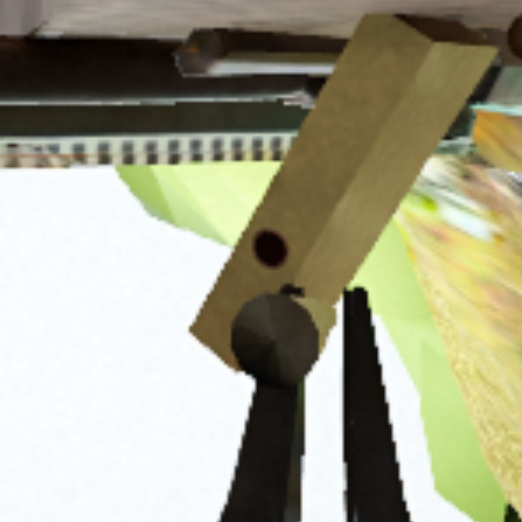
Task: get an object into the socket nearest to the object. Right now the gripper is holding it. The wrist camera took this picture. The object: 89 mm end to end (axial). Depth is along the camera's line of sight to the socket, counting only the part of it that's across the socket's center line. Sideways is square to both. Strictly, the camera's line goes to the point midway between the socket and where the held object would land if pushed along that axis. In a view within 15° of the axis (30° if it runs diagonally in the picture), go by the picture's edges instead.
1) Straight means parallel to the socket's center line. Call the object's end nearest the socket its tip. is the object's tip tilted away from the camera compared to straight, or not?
yes

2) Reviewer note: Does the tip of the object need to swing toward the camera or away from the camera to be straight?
The tip needs to swing 28° toward the camera.

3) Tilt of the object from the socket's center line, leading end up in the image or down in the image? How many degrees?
3 degrees down

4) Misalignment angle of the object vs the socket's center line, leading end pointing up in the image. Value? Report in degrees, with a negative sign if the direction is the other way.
-3

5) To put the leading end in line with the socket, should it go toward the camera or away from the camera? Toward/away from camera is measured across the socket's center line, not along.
away

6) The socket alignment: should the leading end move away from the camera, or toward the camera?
away

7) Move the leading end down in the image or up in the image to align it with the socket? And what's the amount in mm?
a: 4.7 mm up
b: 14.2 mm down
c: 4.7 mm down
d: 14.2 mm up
d

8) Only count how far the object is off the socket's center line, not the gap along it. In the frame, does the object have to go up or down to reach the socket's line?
It has to go up in the frame.

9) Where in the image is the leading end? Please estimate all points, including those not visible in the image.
(320, 316)

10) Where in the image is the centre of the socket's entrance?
(270, 248)

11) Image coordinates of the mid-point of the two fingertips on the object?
(326, 301)

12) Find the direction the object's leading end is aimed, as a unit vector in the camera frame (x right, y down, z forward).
[0.04, 0.09, 1.00]

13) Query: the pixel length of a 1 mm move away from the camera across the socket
4.8

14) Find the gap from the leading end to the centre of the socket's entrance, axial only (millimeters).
11.2

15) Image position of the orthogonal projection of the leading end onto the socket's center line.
(237, 260)

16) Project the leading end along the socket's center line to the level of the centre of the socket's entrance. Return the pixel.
(348, 300)
